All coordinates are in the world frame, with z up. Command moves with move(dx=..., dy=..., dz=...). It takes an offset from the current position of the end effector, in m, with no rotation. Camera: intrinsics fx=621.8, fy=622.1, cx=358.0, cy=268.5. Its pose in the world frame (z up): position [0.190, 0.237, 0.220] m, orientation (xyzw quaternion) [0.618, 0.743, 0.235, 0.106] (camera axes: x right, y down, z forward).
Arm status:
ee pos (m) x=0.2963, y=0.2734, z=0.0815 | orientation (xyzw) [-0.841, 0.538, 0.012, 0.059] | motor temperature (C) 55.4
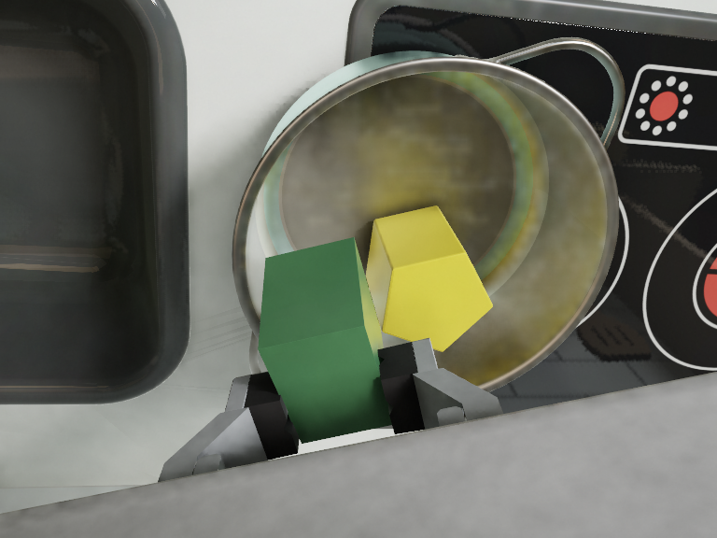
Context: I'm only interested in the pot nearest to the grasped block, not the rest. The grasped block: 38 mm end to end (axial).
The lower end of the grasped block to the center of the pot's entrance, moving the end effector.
move(dx=-0.0144, dy=0.0306, dz=-0.0044)

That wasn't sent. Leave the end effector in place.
move(dx=0.0000, dy=0.0000, dz=0.0000)
